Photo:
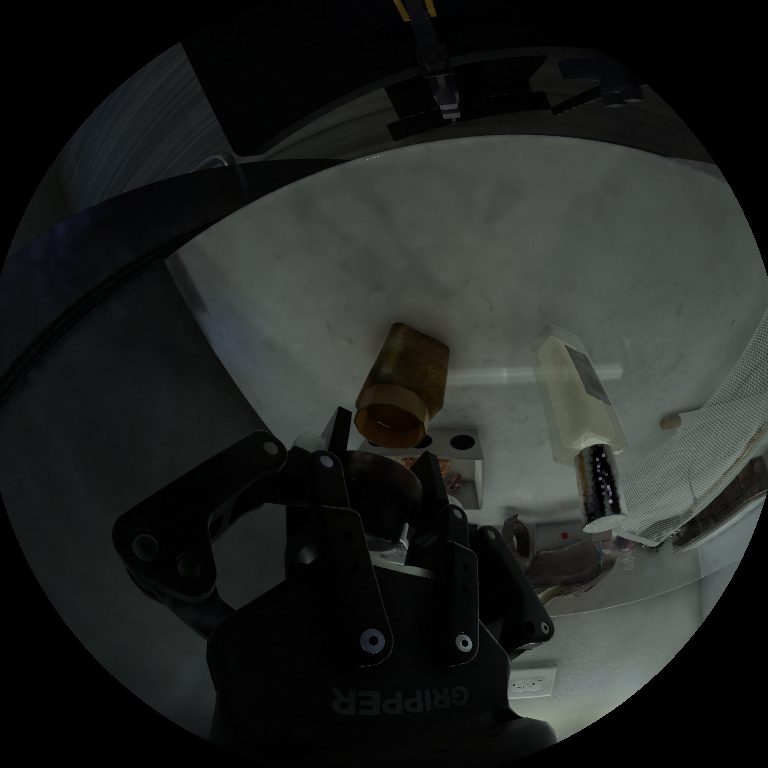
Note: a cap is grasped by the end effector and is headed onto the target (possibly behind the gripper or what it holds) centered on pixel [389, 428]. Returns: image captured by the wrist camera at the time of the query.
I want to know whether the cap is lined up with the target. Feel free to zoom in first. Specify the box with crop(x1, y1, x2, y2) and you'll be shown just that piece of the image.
crop(300, 370, 480, 550)
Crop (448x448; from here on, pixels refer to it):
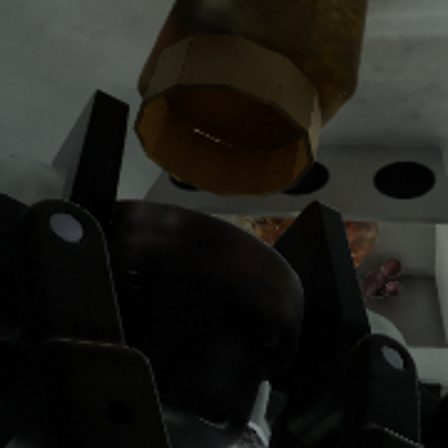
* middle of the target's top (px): (222, 146)
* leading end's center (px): (183, 268)
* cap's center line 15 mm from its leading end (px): (162, 338)
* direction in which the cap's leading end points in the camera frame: [0.22, -0.61, 0.76]
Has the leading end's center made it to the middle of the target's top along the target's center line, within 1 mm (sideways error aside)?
no
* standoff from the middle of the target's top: 29.5 mm
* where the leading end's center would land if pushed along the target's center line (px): (218, 145)
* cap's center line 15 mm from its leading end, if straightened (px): (162, 341)
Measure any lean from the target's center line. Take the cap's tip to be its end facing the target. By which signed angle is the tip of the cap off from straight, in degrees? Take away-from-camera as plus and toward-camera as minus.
+5.1°
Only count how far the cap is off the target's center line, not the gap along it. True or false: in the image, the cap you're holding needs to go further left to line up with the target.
False
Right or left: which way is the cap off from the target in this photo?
It's off to the left.
